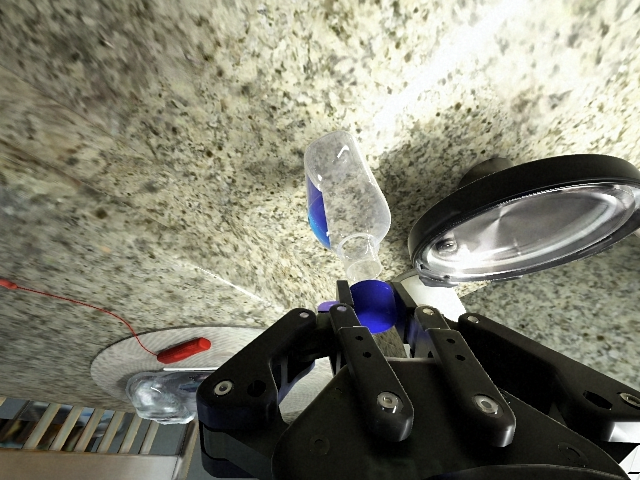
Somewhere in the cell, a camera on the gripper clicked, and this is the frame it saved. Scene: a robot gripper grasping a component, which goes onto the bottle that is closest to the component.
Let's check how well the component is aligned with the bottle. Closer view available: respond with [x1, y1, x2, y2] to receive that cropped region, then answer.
[290, 220, 410, 340]
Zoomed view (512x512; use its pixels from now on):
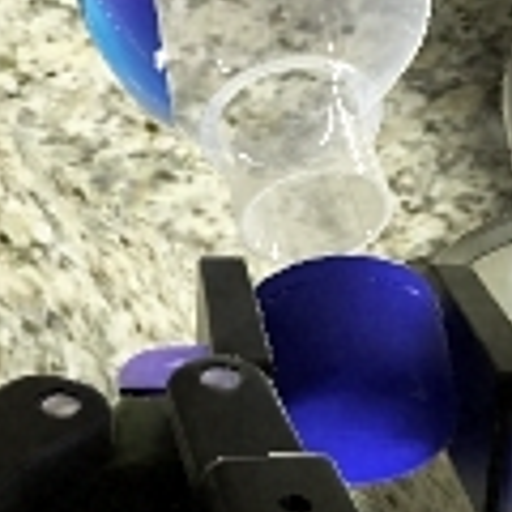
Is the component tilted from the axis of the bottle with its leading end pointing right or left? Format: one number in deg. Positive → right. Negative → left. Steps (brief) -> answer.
Leading end at x=337, y=319
10 mm back along its center line: x=345, y=376
If it were straight, that would be at x=352, y=378
The difference has a component of 6.2 px left
At about 7.08 px/mm, that's 6.2 / 7.08 = 0.9 mm
Its tail end leans asin(0.9 / 10) = 5° that way, so its leading end points right
So: 5
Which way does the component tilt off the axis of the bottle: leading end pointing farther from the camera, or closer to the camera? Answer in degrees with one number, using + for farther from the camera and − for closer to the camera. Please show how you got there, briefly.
Leading end at x=337, y=319
10 mm back along its center line: x=345, y=376
If it were straight, that would be at x=352, y=378
The difference has a component of 2.7 px closer to the camera
At about 3.7 px/mm, that's 2.7 / 3.7 = 0.7 mm
Its tail end leans asin(0.7 / 10) = 4° that way, so its leading end points farther from the camera
So: 4
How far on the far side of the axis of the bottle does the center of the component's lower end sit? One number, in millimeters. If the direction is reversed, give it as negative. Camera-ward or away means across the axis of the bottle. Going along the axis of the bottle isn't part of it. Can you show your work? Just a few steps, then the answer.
Leading end at x=337, y=319, bottle at x=314, y=217
Gap along the axis ≈ 18.0 mm
Pushed straight on, it lands at x=312, y=226
Its miss has a component of 8.0 px farther from the camera
Scale that way ≈ 3.89 px/mm
Offset = 8.0 / 3.89 = 2.1 mm
So: 2.1
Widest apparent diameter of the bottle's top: 158 px
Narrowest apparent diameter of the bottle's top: 98 px
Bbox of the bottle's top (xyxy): [237, 164, 392, 265]
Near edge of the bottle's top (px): x=300, y=166
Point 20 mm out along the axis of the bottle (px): x=342, y=322
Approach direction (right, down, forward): [-0.08, -0.68, 0.73]
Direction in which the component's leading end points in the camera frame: [0.03, -0.64, 0.76]
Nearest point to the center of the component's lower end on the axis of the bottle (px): x=339, y=311
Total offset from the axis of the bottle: 2.2 mm
